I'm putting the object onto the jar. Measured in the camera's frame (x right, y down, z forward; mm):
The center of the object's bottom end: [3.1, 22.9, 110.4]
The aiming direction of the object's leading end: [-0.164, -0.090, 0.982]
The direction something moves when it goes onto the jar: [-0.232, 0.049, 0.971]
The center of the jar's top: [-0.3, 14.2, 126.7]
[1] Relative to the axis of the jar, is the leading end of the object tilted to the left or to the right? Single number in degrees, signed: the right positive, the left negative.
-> 4
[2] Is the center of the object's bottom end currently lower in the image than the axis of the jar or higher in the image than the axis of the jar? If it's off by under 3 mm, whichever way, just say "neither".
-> Lower
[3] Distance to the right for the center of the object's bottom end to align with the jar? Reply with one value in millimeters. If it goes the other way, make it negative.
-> 0.4
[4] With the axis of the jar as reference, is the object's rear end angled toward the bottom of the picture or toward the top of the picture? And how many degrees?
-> Down, 8°
